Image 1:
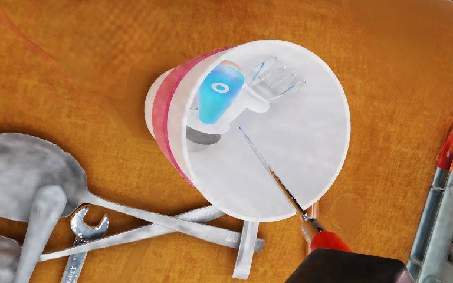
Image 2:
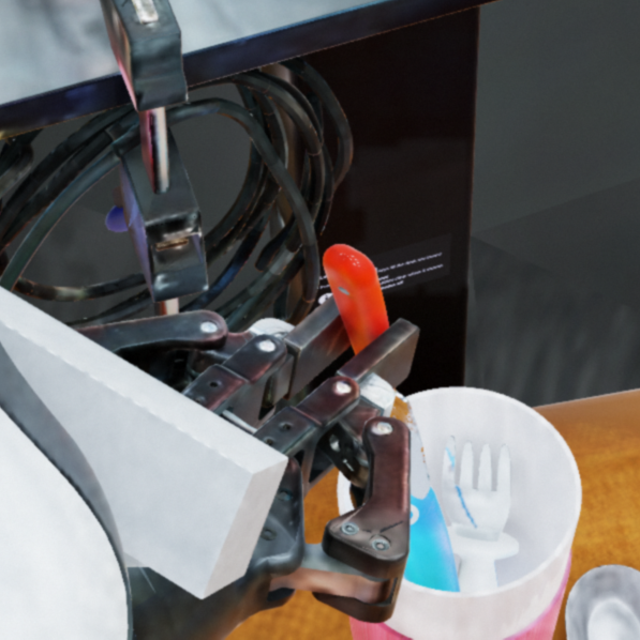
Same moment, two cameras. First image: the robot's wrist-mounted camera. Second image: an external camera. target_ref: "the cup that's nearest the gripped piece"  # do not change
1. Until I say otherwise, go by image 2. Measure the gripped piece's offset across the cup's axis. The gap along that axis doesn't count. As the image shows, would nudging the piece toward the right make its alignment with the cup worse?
No
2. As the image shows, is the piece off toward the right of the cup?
No
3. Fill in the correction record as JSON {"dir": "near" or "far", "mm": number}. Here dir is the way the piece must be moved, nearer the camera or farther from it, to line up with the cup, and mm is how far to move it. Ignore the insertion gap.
{"dir": "far", "mm": 5}
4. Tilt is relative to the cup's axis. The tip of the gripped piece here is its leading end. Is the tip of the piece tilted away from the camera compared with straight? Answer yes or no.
yes
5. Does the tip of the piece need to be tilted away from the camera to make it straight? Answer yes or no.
no
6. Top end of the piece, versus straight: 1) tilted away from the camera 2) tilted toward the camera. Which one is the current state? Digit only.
2
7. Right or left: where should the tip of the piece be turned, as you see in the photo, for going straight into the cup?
left
